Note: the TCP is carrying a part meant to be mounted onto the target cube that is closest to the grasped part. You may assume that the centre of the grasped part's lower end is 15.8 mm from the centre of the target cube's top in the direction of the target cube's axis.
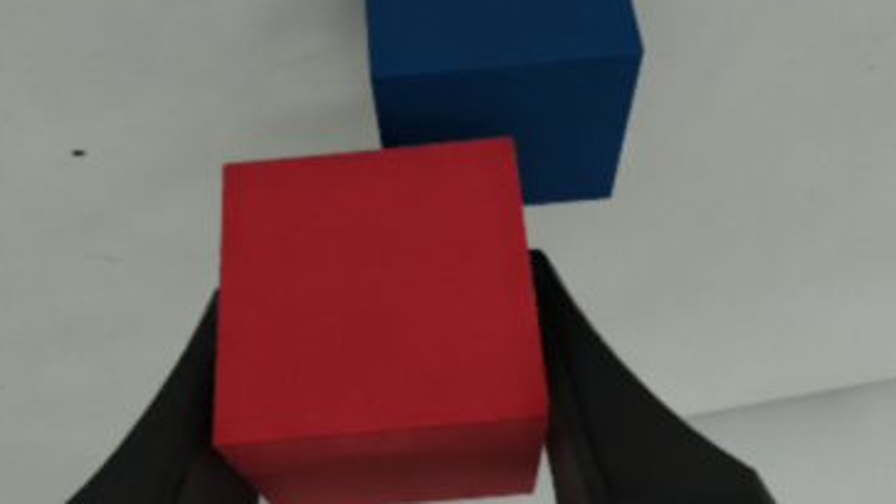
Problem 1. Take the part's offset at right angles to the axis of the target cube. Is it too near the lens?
Yes
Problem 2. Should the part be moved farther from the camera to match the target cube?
Yes
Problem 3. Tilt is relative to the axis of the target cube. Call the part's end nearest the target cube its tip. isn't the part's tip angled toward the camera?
yes
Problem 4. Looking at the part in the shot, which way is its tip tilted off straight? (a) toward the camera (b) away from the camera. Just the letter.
a
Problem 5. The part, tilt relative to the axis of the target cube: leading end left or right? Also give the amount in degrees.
right, 0.4°
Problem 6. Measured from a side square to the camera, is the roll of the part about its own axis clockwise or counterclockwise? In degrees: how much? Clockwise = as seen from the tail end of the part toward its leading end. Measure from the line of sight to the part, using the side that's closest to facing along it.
counterclockwise, 4.0°
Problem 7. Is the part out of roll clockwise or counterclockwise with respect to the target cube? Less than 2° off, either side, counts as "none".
none
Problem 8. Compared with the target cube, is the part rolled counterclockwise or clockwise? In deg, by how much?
counterclockwise, 0.3°
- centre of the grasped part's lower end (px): x=381, y=219
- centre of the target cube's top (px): x=504, y=146
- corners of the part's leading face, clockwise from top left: x=221, y=160, x=513, y=134, x=506, y=265, x=278, y=285
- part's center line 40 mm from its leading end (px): x=392, y=418
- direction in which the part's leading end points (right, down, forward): [-0.07, -0.89, 0.46]
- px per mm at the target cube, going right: 4.9
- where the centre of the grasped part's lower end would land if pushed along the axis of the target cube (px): x=377, y=153
